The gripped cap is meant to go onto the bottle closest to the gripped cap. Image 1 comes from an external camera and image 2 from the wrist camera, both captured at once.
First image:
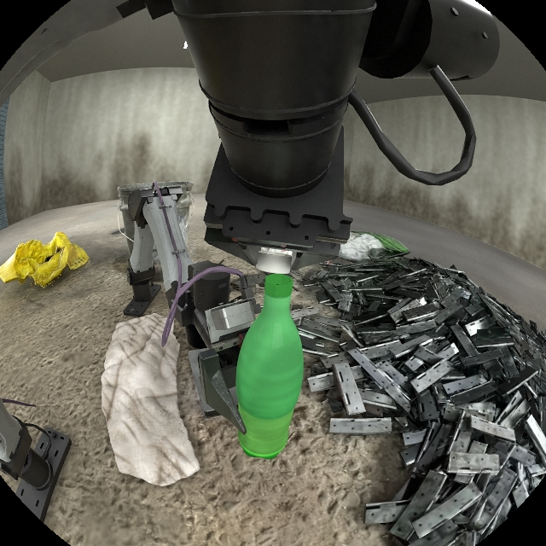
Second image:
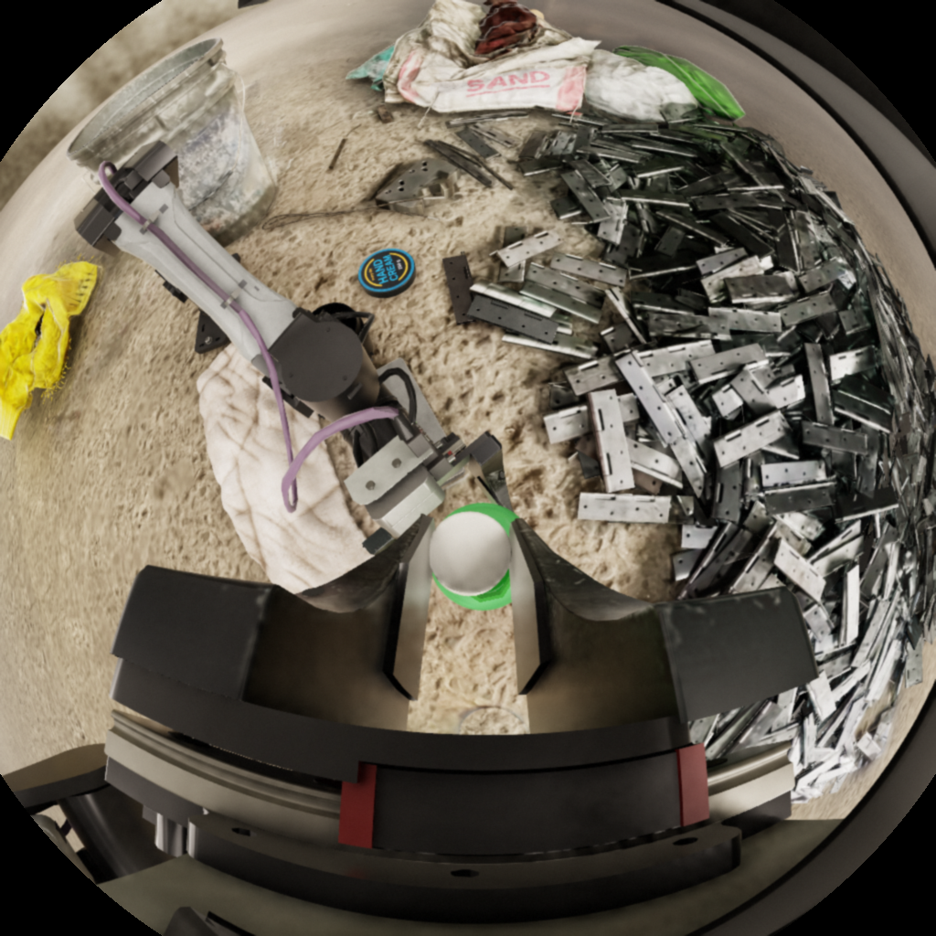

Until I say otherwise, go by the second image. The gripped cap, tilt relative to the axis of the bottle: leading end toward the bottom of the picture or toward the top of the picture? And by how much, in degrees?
13° down
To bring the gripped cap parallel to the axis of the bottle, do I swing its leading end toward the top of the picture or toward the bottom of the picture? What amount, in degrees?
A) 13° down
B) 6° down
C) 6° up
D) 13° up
D
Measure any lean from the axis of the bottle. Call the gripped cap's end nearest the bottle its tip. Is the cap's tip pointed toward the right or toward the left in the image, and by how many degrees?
Toward the left, 3°
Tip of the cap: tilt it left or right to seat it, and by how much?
Right by 3°
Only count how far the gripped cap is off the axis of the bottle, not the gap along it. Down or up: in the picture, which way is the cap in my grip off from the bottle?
up
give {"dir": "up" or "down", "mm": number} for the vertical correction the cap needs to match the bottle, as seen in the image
{"dir": "down", "mm": 6}
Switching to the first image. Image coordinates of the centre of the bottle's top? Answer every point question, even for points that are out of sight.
x=279, y=279
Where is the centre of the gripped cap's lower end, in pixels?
x=272, y=270
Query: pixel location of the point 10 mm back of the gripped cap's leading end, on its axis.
x=274, y=259
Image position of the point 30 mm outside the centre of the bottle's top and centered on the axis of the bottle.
x=282, y=245
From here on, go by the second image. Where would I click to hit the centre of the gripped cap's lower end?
x=468, y=558
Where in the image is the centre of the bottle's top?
x=485, y=572
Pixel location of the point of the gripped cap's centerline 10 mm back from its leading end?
x=469, y=553
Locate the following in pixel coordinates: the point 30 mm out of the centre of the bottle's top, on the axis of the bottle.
x=486, y=582
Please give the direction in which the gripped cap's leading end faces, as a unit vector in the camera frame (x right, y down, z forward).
[-0.02, 0.39, 0.92]
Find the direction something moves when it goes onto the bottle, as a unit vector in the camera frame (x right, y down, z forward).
[0.03, 0.17, 0.99]
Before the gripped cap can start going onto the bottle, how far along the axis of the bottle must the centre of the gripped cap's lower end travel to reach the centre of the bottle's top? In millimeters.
5 mm
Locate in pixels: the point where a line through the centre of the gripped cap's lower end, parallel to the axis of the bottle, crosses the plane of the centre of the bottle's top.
x=469, y=557
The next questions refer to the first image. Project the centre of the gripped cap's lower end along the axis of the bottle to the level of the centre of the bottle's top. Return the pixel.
x=272, y=275
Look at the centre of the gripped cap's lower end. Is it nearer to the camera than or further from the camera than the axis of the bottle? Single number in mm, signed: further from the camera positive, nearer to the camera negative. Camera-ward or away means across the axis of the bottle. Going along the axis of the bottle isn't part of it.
7
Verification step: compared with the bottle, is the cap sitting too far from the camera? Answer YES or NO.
YES
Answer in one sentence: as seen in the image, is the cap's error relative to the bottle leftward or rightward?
Its error is leftward.
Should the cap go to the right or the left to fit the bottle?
It should go to the right.
